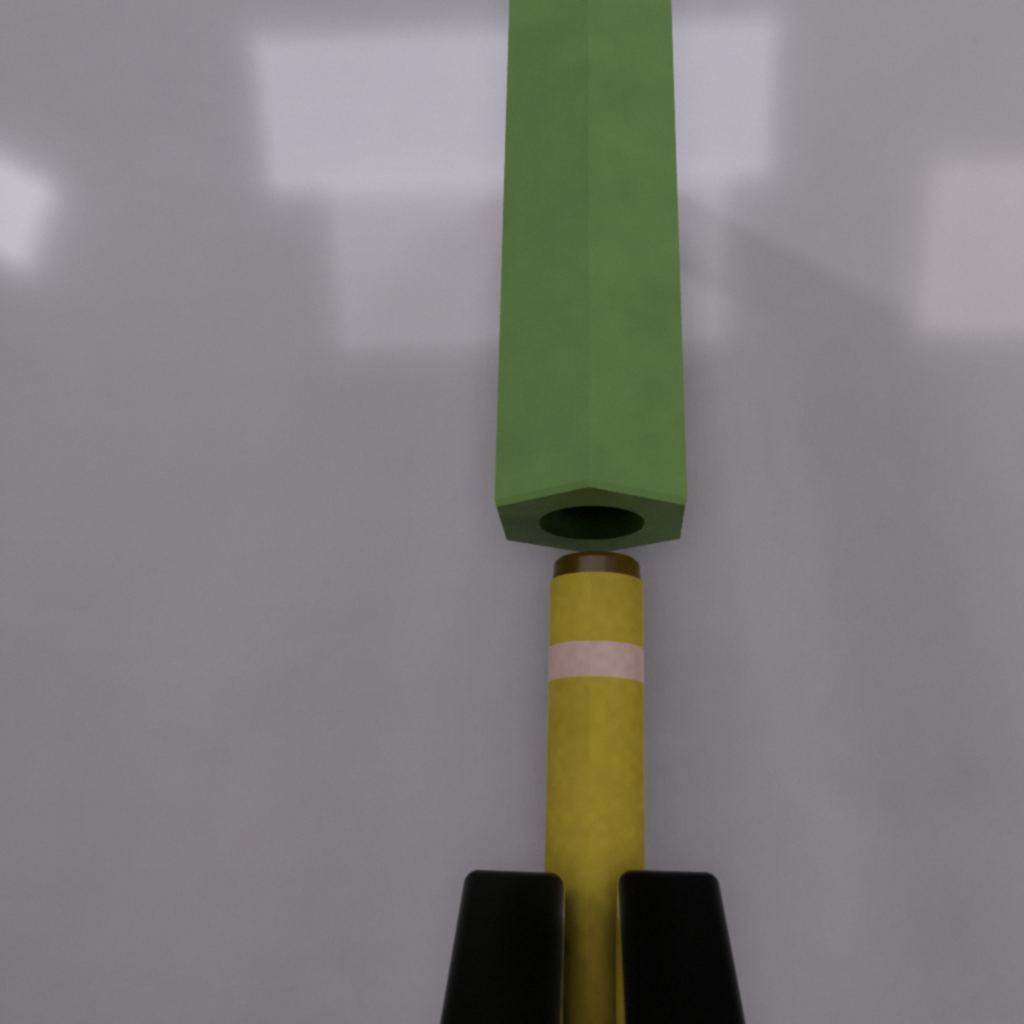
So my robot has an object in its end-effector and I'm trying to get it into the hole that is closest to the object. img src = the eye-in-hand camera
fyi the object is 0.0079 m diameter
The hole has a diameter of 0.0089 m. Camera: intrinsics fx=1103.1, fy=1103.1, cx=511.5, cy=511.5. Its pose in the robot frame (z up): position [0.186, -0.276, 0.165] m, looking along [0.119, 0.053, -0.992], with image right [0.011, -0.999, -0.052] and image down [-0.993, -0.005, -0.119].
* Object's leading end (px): x=596, y=561
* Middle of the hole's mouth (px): x=591, y=523
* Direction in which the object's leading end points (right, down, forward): [0.03, -0.95, 0.31]
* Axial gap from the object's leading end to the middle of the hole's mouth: 2.7 mm
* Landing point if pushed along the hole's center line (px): x=596, y=531
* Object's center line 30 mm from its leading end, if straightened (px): x=597, y=937
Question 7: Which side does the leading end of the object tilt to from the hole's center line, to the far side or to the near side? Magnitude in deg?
Near side, 1 deg
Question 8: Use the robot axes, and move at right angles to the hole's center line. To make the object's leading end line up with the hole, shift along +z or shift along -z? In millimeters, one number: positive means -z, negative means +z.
-2.1
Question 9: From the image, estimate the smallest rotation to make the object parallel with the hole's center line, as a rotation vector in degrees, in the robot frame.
[0, 1, 0]
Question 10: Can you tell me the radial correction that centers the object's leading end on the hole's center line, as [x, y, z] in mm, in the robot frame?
[0.5, 0.5, 2.1]
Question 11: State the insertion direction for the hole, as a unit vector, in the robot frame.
[0.98, 0.00, -0.22]
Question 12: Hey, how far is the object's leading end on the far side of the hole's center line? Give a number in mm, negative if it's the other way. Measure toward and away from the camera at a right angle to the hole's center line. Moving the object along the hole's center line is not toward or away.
2.2
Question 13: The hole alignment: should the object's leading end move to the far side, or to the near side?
Near side
